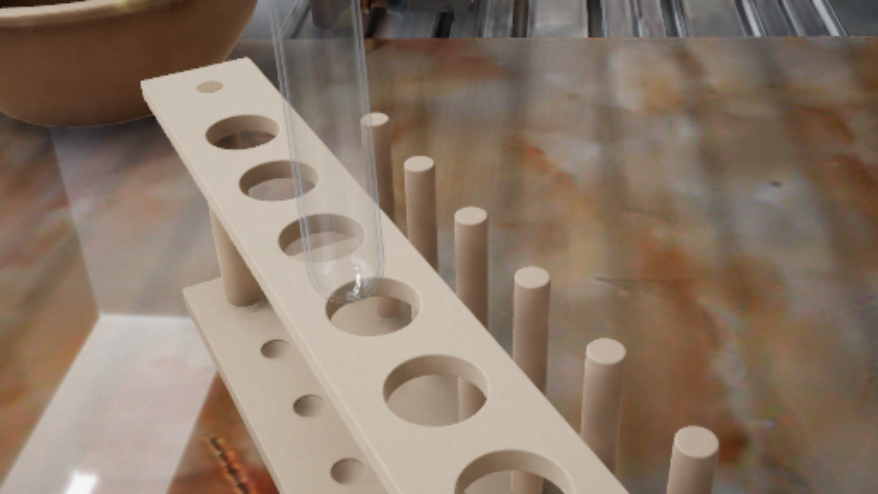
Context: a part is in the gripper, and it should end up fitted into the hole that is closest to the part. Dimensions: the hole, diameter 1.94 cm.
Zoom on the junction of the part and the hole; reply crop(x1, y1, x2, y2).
crop(120, 30, 500, 410)
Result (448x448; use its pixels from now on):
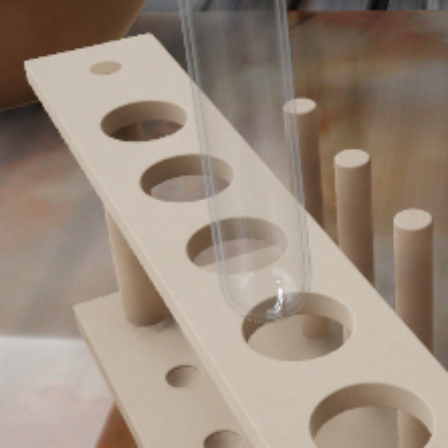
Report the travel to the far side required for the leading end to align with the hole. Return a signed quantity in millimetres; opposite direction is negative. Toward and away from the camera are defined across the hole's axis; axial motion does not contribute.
-1.5
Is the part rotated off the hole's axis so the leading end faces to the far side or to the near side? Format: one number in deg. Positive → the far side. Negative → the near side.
-3
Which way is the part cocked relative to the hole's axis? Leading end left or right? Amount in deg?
Right, 1°
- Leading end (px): (270, 315)
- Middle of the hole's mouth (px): (298, 324)
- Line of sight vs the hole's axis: 52°
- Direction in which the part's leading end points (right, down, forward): [0.05, 0.85, 0.53]
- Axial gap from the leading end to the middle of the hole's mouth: 1.5 mm
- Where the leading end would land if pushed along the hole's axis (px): (270, 321)
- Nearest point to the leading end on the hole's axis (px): (297, 318)
